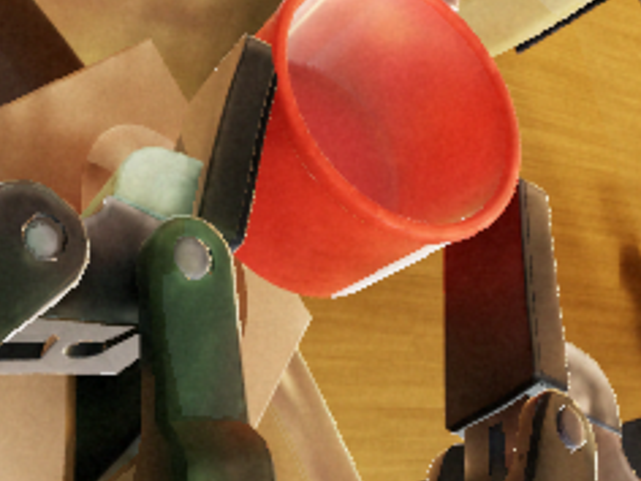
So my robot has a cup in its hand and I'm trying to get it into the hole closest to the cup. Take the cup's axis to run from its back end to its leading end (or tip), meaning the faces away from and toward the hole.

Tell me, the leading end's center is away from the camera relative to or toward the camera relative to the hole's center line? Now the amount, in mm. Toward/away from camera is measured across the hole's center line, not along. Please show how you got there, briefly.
Leading end at (301, 168), hole at (170, 241)
Gap along the axis ≈ 29.6 mm
Pushed straight in, it lands at (183, 232)
Its miss has a component of 15.9 px away from the camera
Scale that way ≈ 2.67 px/mm
Offset = 15.9 / 2.67 = 6.0 mm
=> away, 6.0 mm

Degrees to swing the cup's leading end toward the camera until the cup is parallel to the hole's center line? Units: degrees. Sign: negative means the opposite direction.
28

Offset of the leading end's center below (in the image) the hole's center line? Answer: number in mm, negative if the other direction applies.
-0.3
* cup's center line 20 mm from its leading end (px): (356, 126)
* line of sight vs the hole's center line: 58 degrees
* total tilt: 29 degrees
